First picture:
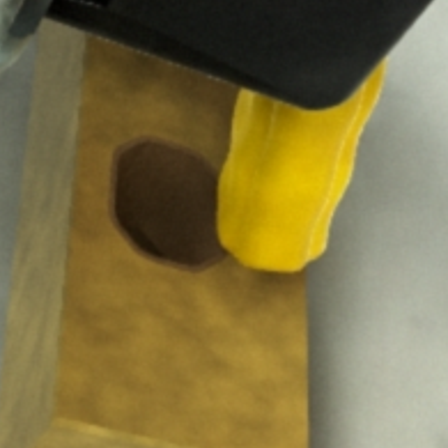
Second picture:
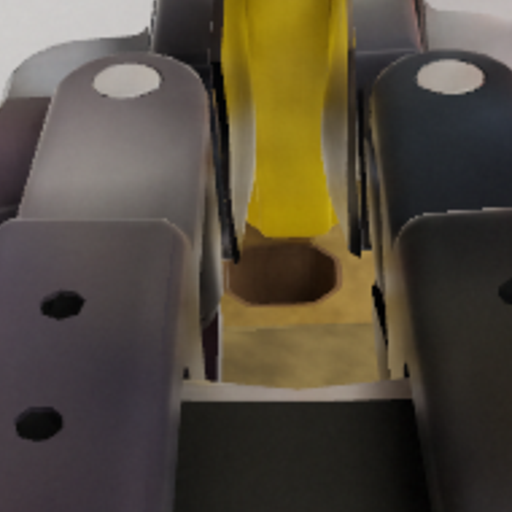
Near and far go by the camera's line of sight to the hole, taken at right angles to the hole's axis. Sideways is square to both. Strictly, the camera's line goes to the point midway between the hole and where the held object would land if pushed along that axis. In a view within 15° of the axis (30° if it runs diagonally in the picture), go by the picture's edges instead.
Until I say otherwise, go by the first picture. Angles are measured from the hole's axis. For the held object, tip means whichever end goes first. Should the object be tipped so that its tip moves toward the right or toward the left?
Its tip should move toward the left.
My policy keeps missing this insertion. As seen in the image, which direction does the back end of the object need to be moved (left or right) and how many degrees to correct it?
Right, 16 degrees
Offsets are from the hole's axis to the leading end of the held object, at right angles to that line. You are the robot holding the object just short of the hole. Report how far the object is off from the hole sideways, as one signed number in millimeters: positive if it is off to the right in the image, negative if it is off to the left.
+9 mm
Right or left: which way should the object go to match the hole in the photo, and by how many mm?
Left, 9 mm
